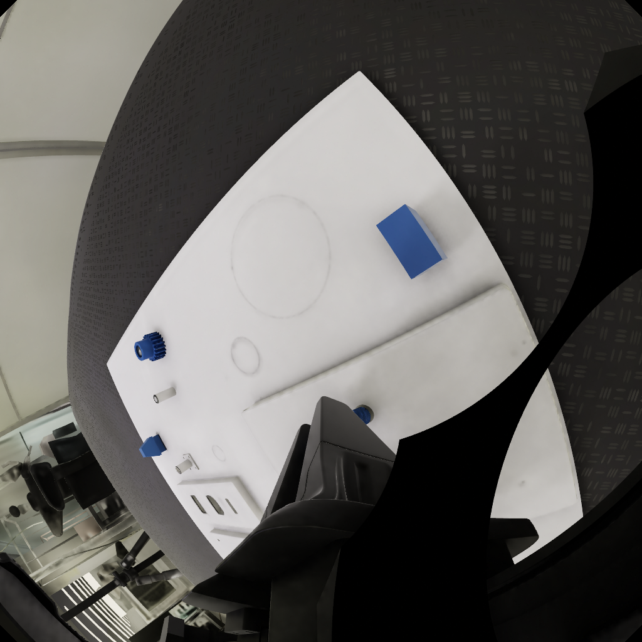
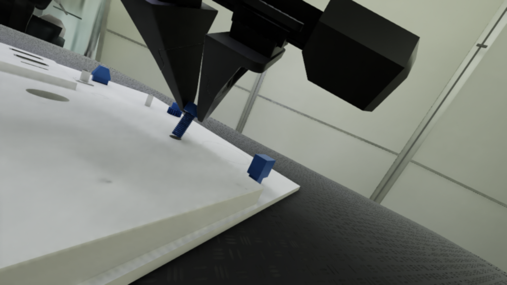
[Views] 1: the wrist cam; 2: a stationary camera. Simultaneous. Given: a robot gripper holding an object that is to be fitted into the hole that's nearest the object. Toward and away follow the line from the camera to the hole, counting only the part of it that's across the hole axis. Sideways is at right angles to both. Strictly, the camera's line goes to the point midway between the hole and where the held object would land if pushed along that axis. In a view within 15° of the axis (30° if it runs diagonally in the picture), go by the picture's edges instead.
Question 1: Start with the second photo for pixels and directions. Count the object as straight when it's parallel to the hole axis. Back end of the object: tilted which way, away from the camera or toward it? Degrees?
Away from the camera, 10°
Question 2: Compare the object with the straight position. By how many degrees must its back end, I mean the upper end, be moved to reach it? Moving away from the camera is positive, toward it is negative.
-10°
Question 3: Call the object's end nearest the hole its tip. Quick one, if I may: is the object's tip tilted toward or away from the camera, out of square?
Toward
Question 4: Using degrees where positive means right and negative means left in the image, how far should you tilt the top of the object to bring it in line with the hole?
-12°
